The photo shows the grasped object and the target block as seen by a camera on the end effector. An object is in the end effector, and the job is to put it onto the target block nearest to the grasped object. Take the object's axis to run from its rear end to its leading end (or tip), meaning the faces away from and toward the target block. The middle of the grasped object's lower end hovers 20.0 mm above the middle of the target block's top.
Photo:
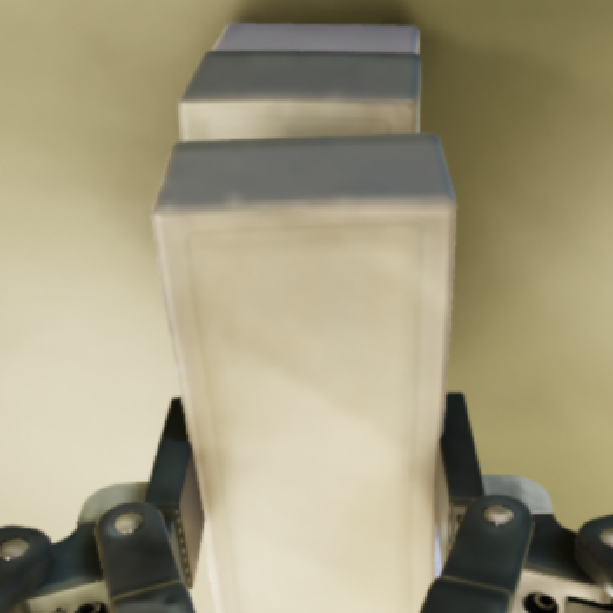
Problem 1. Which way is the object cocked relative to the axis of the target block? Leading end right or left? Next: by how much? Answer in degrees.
Left, 6.2°

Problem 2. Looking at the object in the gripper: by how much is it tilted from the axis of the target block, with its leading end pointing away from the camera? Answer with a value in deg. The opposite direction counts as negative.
1.7

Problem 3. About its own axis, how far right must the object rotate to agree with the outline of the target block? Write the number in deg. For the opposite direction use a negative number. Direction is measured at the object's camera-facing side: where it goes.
0.5

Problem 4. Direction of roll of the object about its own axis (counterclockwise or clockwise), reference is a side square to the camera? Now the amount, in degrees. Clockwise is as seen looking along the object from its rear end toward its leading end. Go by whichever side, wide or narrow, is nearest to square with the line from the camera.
Counterclockwise, 2.5°

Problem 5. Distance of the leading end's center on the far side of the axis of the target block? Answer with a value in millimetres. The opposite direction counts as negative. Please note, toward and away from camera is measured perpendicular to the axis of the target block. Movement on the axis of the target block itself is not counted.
-2

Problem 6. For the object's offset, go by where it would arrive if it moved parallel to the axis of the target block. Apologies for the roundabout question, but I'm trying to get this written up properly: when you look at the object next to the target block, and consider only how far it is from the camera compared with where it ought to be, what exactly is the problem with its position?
It's too close to the camera

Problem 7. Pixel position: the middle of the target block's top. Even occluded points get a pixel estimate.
(305, 351)

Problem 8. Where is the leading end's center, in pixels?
(318, 399)

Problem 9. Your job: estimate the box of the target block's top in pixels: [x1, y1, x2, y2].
[170, 96, 419, 534]

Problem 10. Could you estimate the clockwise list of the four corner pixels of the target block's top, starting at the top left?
(170, 96), (419, 99), (402, 534), (228, 523)

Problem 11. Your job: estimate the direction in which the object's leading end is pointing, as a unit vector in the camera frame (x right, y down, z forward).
[-0.01, -0.63, 0.77]

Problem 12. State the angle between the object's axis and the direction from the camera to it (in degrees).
38.1°

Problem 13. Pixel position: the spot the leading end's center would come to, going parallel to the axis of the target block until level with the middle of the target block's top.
(327, 349)

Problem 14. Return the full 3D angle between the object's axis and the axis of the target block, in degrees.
6.4°
